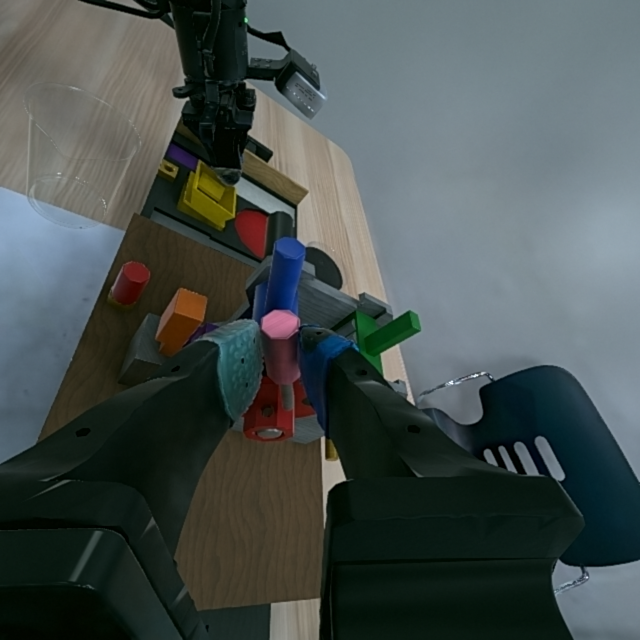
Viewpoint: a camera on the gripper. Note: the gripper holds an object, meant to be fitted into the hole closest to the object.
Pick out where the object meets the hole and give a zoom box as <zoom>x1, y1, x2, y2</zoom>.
<zoom>240, 350, 340, 450</zoom>
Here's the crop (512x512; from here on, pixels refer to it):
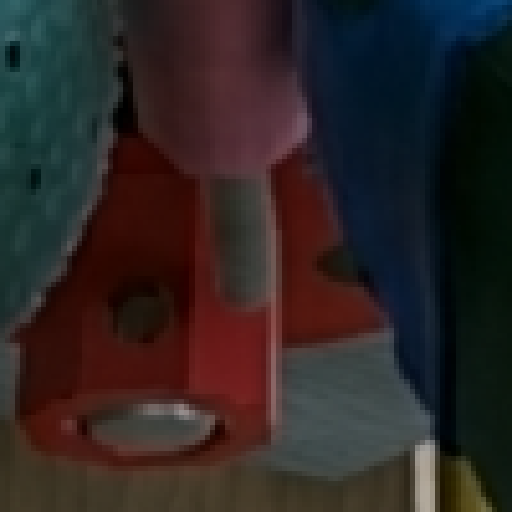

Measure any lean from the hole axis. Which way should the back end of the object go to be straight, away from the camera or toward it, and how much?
Toward the camera, 4 degrees.

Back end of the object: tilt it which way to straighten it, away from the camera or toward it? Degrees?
Toward the camera, 4°

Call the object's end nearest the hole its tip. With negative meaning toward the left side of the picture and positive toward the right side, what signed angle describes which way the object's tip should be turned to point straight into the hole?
+2°

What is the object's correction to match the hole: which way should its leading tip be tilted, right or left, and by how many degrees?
Right, 2 degrees

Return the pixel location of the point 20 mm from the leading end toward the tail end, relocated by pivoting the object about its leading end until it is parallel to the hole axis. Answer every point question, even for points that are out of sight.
[232, 195]

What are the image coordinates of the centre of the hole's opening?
[138, 309]

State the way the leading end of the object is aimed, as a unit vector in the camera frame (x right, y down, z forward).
[-0.03, 0.64, 0.77]

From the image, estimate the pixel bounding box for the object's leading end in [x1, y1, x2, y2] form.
[220, 269, 273, 319]

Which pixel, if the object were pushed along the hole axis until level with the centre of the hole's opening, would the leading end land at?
[247, 299]

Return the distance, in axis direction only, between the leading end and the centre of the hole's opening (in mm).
1.3

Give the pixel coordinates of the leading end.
[246, 294]
